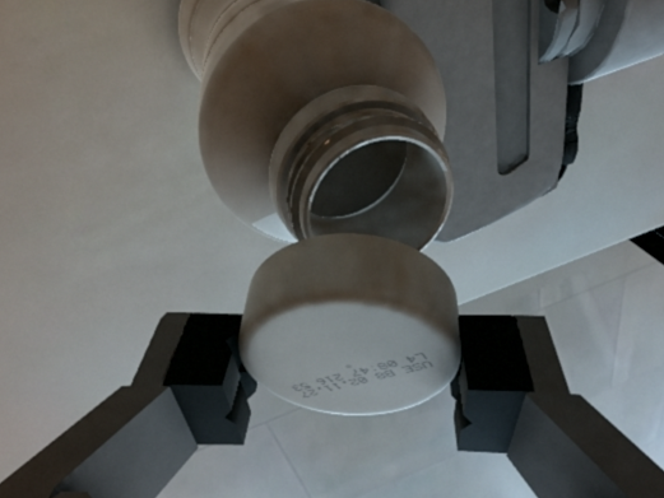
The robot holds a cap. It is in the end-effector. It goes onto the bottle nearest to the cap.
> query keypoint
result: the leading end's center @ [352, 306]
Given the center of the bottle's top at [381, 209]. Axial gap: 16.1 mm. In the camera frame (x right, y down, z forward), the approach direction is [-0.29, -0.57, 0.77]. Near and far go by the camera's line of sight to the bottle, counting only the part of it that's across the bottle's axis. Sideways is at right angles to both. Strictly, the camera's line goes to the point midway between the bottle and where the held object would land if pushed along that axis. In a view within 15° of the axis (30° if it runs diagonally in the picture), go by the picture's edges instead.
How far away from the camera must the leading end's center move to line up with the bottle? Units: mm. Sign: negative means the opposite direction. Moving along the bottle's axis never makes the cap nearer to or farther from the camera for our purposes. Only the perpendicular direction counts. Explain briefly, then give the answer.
Leading end at [352, 306], bottle at [381, 209]
Gap along the axis ≈ 16.1 mm
Pushed straight on, it lands at [328, 259]
Its miss has a component of 15.7 px away from the camera
Scale that way ≈ 3.84 px/mm
Offset = 15.7 / 3.84 = 4.1 mm
Answer: -4.1

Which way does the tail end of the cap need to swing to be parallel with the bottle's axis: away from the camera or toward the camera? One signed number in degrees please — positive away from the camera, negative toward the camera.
-1

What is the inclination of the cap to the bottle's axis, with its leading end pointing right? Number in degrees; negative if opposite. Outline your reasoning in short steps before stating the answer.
Leading end at [352, 306]
10 mm back along its center line: [349, 351]
If it were straight, that would be at [369, 343]
The difference has a component of 22.3 px left
At about 5.76 px/mm, that's 22.3 / 5.76 = 3.9 mm
Its tail end leans asin(3.9 / 10) = 23° that way, so its leading end points right
Answer: 23
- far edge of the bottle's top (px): [408, 262]
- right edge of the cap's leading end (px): [453, 282]
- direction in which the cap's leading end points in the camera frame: [0.06, -0.73, 0.68]
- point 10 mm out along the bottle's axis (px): [399, 235]
